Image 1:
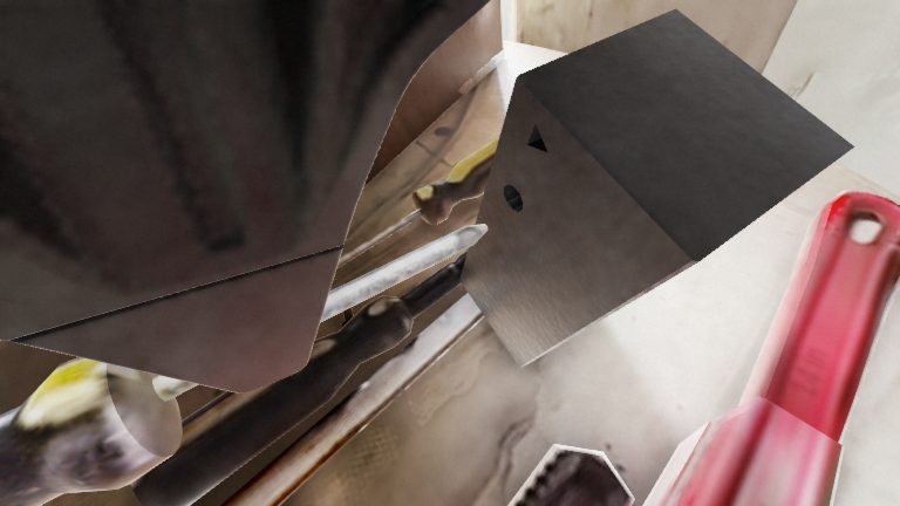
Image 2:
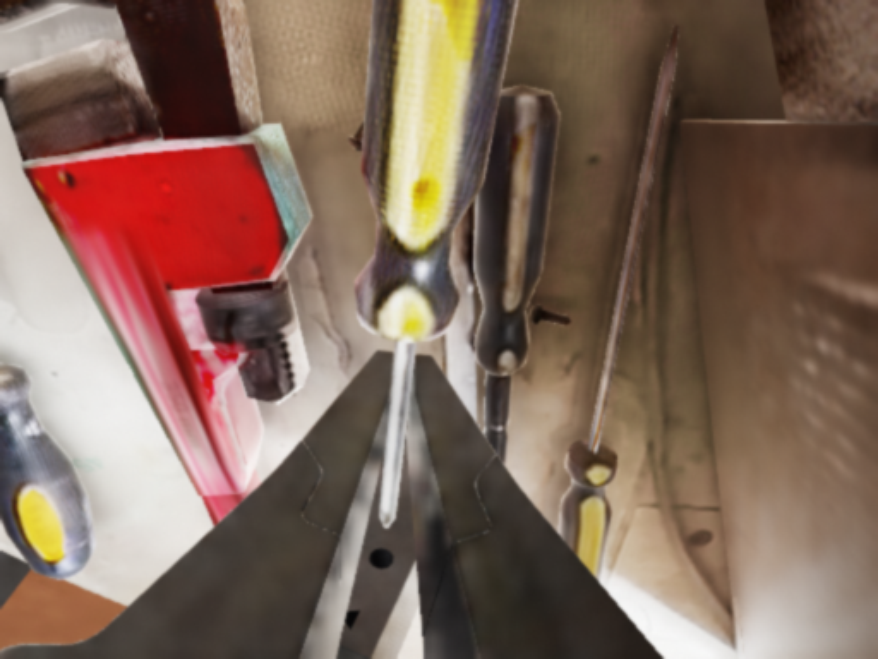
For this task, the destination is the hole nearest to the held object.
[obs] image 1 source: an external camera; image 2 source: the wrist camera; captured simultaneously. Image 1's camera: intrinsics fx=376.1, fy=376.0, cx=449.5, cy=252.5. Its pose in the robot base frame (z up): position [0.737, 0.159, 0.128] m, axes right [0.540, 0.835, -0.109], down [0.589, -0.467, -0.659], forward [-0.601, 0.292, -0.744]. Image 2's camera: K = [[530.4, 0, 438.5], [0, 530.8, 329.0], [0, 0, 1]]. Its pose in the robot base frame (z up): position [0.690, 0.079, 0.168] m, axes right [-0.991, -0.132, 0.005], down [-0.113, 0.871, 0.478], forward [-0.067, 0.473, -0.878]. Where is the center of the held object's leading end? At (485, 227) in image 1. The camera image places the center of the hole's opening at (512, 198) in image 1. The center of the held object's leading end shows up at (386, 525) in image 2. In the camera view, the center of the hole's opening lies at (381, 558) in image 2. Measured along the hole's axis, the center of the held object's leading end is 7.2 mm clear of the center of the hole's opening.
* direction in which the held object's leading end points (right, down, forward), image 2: [-0.14, 0.83, 0.54]
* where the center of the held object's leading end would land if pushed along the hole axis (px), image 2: (383, 544)
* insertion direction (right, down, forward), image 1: [0.83, -0.47, 0.29]
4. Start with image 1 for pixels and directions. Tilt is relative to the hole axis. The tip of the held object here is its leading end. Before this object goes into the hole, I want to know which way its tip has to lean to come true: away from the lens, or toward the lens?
Toward the lens
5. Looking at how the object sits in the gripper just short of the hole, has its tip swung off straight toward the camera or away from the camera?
Its tip has swung 3° away from the camera.
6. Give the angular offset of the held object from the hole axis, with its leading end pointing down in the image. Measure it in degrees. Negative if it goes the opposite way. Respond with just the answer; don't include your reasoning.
3
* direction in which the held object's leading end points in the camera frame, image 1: [0.84, -0.41, 0.35]
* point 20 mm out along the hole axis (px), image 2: (387, 504)
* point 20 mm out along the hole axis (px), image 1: (433, 240)
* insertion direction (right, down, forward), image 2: [-0.13, 0.87, 0.47]
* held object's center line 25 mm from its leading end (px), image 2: (395, 459)
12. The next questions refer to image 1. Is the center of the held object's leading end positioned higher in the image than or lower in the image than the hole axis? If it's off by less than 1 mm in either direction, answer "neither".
lower
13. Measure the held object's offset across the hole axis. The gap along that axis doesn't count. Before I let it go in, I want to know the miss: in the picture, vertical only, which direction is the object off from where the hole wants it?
Down
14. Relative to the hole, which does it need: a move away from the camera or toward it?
toward
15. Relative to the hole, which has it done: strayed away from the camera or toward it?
away
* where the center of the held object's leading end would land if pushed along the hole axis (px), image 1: (511, 213)
